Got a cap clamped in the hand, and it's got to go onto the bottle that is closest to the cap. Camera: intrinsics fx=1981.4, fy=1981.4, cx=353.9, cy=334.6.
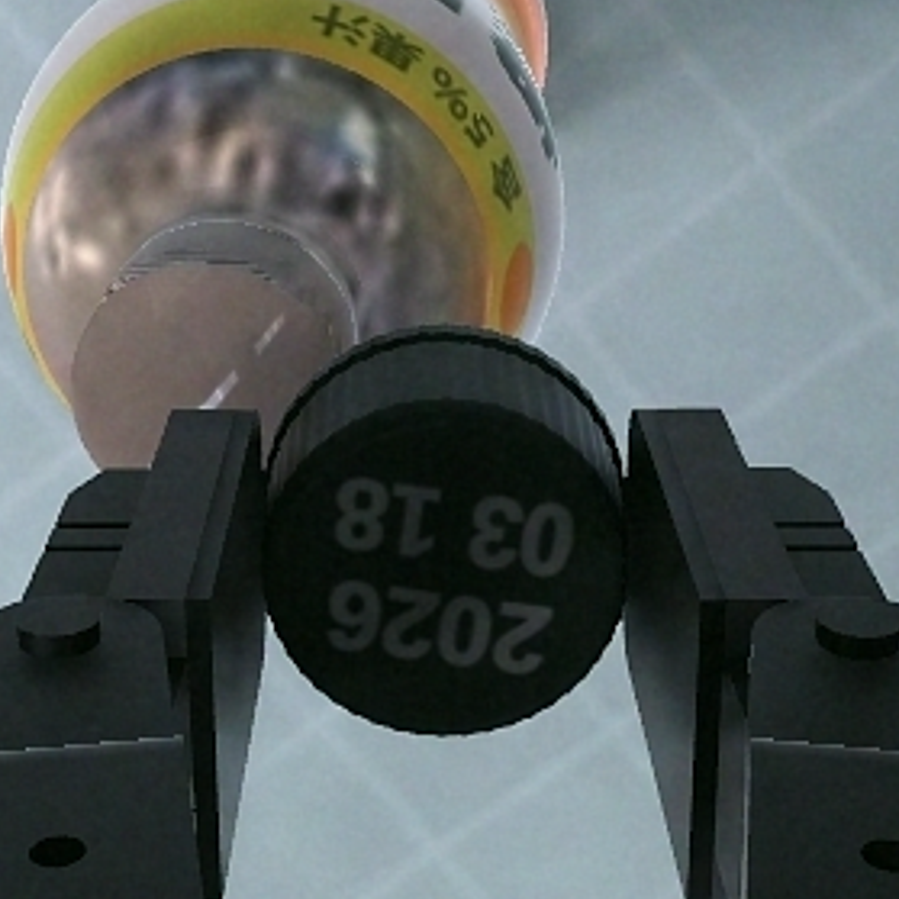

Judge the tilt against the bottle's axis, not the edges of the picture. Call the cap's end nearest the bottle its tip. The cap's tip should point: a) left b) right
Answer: b
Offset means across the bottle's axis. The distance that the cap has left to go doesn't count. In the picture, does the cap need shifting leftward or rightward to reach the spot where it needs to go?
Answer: It needs shifting leftward.
